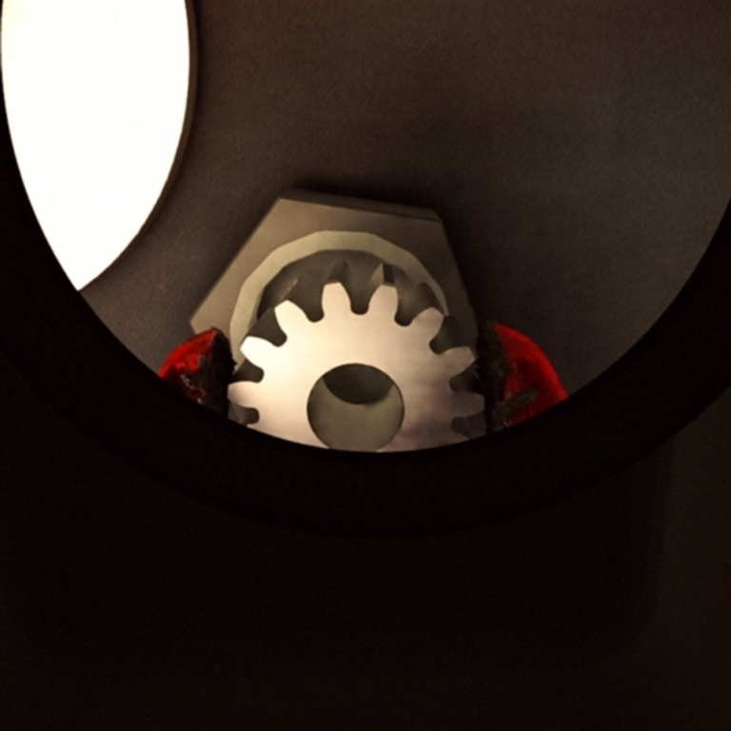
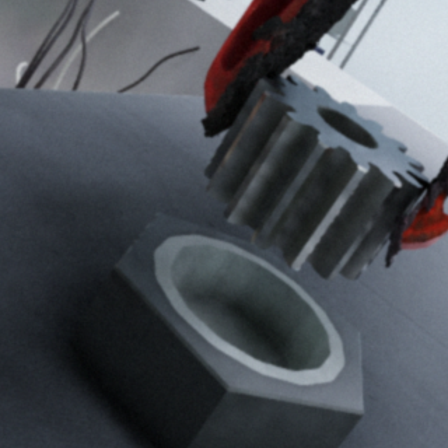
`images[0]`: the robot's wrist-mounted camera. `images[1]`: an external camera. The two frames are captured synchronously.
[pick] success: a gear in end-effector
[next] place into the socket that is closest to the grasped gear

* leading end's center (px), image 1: (359, 367)
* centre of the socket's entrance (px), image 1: (341, 342)
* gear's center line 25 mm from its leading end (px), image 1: (355, 409)
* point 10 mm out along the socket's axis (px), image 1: (340, 356)
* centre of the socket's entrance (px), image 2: (252, 303)
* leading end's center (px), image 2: (286, 217)
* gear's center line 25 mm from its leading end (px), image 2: (346, 127)
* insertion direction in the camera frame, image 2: [-0.52, 0.81, 0.28]
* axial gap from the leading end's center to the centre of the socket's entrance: 22.5 mm
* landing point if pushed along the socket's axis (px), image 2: (236, 293)
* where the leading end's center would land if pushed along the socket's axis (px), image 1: (359, 335)
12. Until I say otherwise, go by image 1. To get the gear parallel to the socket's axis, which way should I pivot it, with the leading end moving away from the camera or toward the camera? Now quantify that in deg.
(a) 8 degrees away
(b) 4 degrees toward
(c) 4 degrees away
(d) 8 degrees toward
b
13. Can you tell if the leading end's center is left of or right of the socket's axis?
right
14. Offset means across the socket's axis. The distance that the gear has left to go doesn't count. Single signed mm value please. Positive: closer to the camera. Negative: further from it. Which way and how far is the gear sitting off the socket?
2.0
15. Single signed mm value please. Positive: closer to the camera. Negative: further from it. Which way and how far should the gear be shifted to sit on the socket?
-2.0
